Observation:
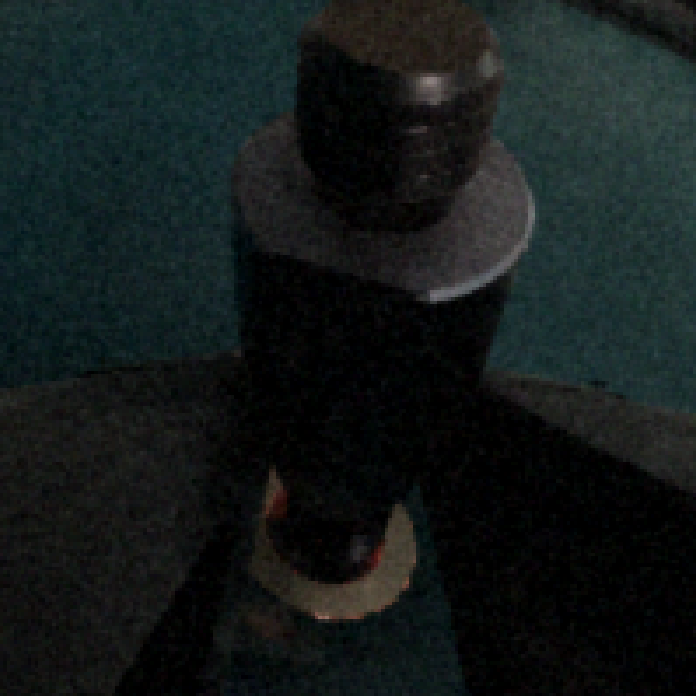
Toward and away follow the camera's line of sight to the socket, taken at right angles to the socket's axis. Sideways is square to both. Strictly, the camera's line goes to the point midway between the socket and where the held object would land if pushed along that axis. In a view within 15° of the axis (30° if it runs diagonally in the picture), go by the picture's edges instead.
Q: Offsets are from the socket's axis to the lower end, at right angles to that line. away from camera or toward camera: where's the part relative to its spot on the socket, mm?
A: toward camera, 2 mm

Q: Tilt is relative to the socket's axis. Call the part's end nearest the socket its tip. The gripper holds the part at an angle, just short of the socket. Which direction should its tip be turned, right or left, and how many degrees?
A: Left, 10 degrees

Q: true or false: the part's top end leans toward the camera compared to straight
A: true

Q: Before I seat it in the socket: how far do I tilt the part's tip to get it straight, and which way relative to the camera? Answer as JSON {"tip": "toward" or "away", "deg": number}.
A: {"tip": "toward", "deg": 15}

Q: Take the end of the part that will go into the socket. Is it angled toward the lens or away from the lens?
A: Away from the lens

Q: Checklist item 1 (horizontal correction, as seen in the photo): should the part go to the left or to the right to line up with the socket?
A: Left

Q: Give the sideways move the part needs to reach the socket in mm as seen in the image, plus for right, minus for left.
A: -1 mm
